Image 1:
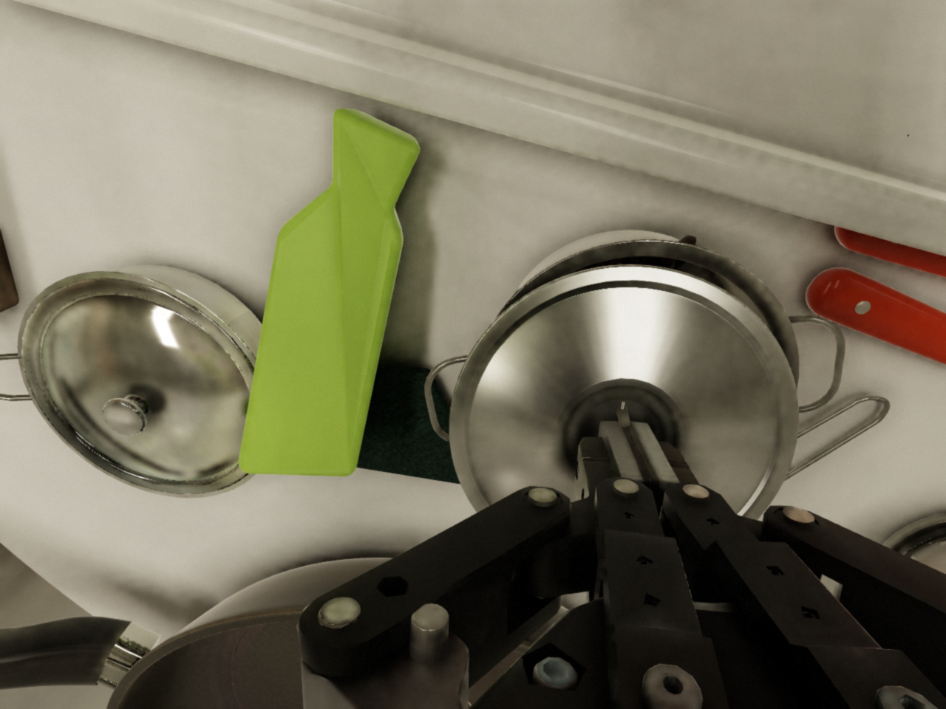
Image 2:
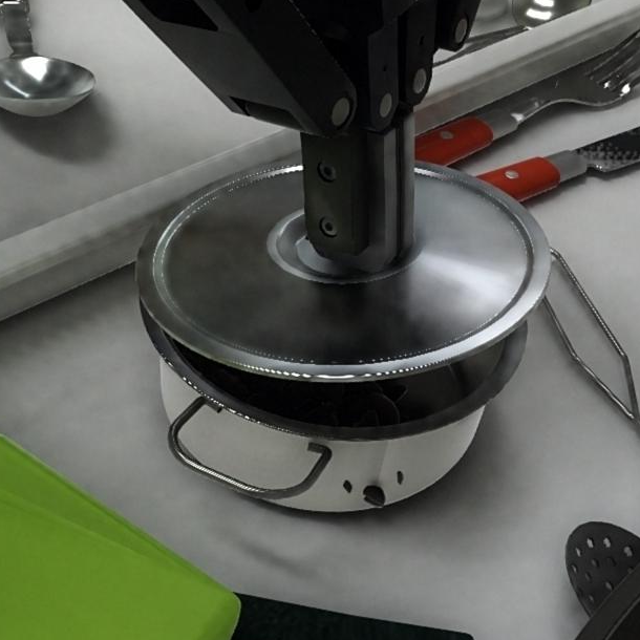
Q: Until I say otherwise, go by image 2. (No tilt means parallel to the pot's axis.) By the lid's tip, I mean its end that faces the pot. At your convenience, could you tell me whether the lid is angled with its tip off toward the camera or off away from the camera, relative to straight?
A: Toward

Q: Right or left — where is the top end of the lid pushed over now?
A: It is pushed over to the left.

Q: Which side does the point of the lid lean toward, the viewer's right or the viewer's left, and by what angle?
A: The viewer's right, 9°

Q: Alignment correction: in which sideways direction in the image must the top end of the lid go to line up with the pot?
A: Right

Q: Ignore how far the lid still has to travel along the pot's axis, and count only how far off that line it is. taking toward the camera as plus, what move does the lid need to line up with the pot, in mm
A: -6.9 mm
